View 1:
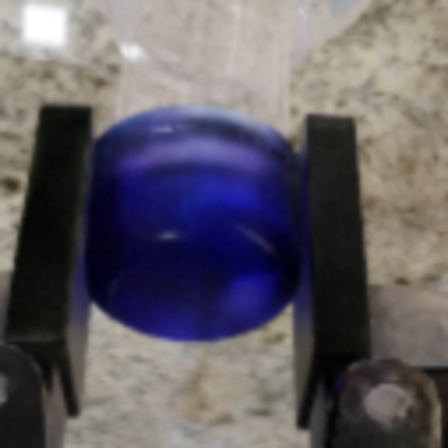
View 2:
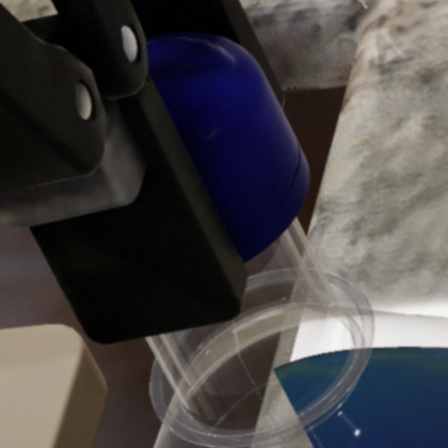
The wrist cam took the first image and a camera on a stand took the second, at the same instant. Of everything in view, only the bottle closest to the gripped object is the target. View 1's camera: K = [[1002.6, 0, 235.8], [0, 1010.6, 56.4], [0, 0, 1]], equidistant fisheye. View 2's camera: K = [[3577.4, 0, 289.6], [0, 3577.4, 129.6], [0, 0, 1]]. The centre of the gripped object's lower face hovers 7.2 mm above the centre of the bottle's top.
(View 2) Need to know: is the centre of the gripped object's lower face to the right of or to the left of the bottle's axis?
right
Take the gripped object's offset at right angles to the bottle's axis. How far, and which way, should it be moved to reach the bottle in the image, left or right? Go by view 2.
1.7 mm left
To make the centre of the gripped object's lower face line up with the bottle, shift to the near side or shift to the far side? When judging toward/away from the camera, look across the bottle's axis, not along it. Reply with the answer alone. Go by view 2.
far side
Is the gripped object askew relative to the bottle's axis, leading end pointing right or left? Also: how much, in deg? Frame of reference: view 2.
left, 1°
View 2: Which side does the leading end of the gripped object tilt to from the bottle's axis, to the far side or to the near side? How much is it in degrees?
near side, 3°
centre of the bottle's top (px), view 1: (201, 127)
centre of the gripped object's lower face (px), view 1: (193, 175)
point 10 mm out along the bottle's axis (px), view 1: (195, 182)
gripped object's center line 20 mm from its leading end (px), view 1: (189, 297)
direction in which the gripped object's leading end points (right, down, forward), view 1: [0.00, -0.71, 0.70]
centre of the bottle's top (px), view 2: (205, 248)
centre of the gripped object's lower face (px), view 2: (200, 209)
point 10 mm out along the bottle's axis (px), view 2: (178, 195)
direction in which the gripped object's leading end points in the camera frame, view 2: [0.34, 0.75, 0.57]
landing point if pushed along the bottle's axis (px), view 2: (219, 248)
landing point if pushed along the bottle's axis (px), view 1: (197, 136)
